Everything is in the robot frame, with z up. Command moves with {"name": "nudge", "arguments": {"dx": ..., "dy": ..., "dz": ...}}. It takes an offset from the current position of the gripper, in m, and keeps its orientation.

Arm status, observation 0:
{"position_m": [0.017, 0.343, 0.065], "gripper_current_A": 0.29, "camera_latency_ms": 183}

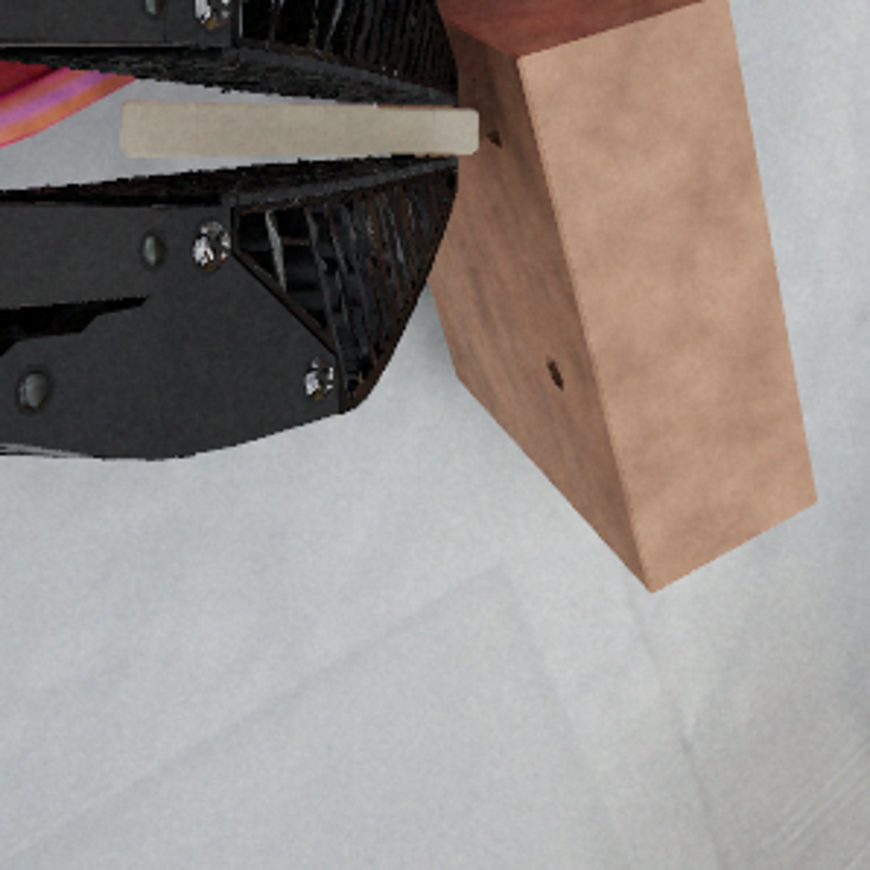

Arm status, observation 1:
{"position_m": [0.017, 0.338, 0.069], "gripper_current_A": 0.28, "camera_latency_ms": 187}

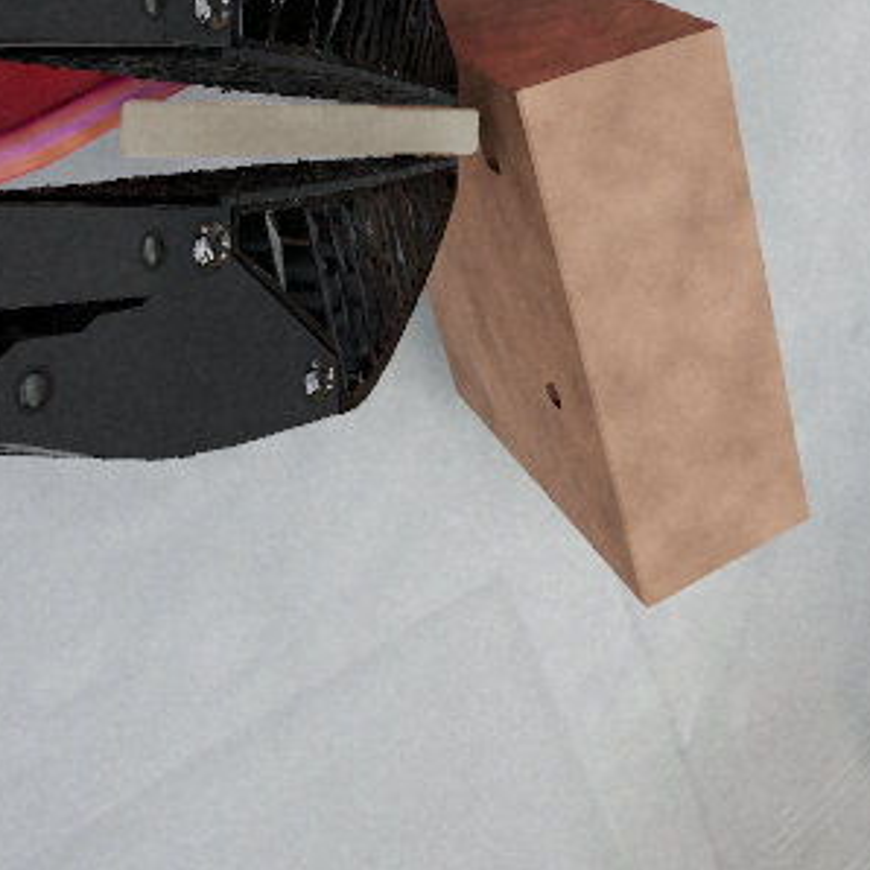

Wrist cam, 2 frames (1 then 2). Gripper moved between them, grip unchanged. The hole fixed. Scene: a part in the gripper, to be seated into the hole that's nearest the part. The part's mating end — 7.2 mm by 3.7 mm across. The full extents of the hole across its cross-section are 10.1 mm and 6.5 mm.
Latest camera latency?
187 ms

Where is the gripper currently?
[0.017, 0.338, 0.069]
